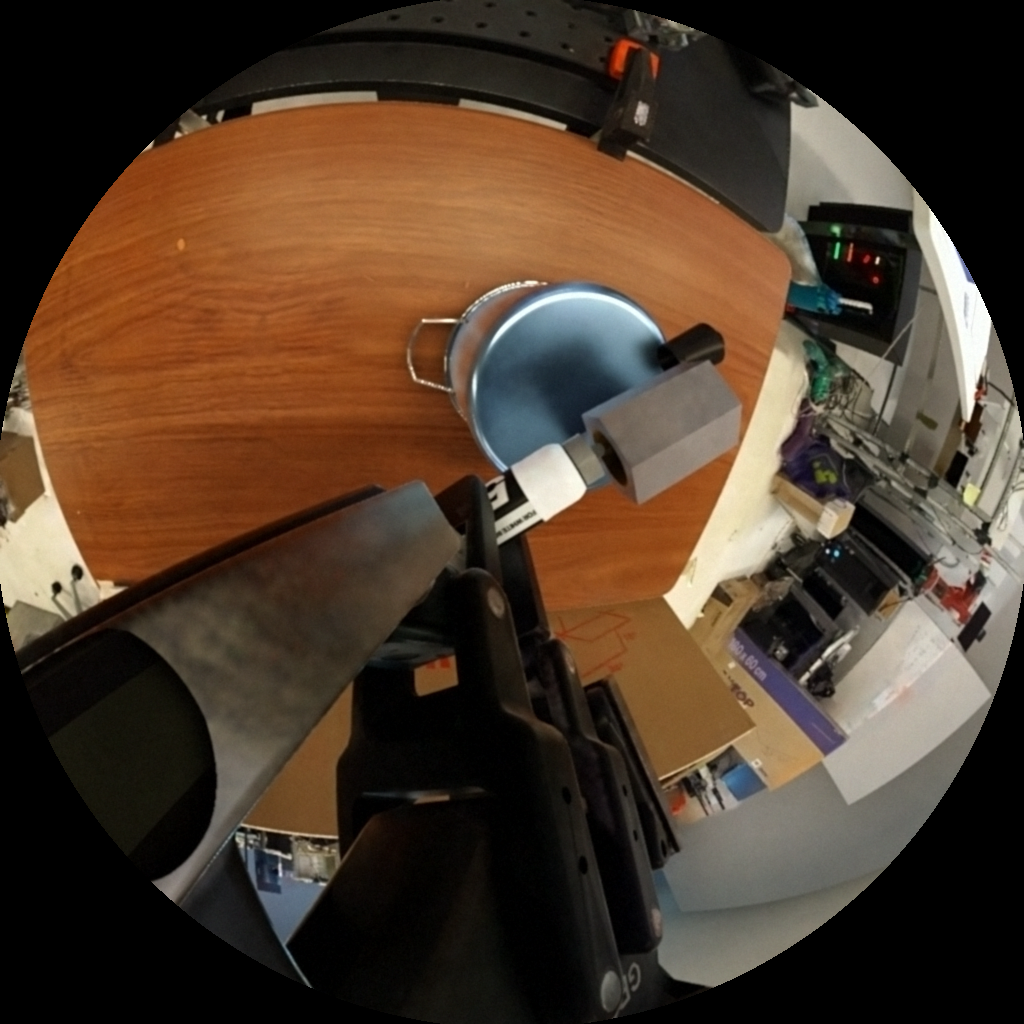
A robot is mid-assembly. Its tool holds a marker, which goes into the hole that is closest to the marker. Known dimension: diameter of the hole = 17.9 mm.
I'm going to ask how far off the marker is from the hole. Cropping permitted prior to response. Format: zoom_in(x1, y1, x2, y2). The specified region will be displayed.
zoom_in(470, 360, 680, 570)
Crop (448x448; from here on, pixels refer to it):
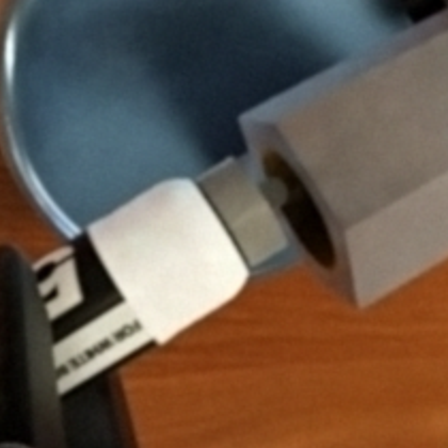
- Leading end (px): [285, 184]
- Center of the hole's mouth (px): [298, 209]
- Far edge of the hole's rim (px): [283, 216]
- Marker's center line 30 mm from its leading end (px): [81, 312]
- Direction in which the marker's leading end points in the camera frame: [0.84, -0.52, -0.16]
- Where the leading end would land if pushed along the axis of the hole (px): [291, 181]
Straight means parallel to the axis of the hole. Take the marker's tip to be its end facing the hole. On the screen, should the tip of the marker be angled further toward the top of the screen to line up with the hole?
No
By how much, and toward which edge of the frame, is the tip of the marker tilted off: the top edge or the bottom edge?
3° toward the top edge
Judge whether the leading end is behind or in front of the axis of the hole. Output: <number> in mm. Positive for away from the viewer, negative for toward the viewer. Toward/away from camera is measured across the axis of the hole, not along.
-4
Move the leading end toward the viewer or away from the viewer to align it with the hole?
Away
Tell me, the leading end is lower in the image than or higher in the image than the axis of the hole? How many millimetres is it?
Higher, 4 mm
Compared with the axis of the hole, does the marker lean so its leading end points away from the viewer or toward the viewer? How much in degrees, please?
Toward, 6 deg
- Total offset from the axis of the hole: 6 mm
